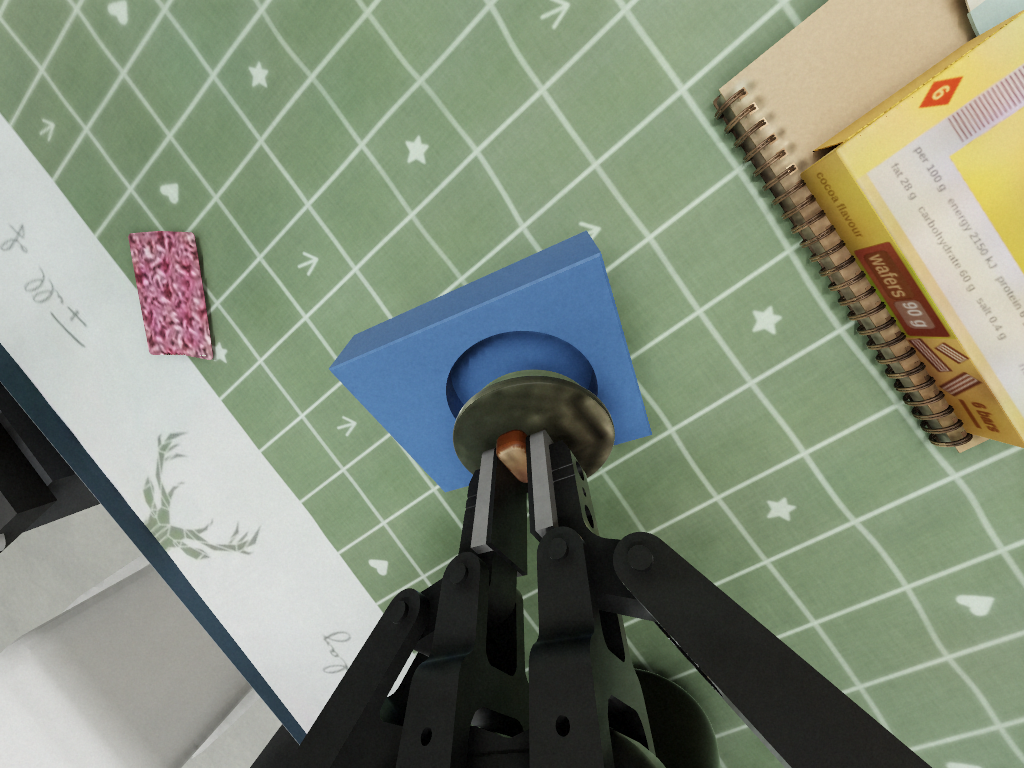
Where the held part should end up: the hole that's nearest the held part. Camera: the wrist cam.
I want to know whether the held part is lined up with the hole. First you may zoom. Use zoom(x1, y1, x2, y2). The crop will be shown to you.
zoom(360, 240, 660, 540)
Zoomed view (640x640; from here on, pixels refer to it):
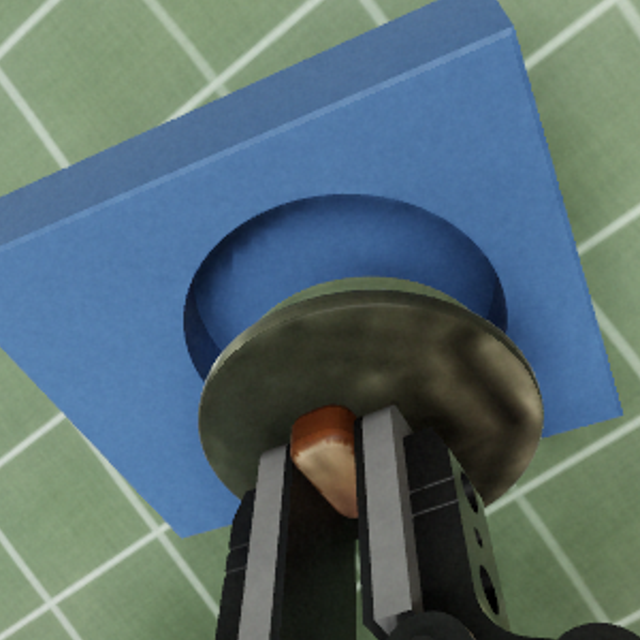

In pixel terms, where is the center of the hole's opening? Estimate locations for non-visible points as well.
[344, 336]

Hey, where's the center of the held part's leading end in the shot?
[367, 382]

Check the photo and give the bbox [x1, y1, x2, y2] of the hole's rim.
[183, 194, 507, 444]

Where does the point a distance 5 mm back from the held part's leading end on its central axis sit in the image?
[367, 401]

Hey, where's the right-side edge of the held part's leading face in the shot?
[499, 378]

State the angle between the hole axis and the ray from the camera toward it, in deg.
40 degrees

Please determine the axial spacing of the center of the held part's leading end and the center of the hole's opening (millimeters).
10 mm

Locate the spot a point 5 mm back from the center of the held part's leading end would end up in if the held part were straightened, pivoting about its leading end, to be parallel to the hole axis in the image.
[368, 401]

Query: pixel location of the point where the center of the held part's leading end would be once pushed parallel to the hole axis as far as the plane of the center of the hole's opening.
[364, 346]

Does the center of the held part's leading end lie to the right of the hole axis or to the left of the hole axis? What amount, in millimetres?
right, 4 mm

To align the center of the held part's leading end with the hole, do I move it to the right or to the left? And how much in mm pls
left, 4 mm

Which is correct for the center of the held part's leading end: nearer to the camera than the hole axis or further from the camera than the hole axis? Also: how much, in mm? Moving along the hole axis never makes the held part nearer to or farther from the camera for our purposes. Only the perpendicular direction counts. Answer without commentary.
further, 3 mm
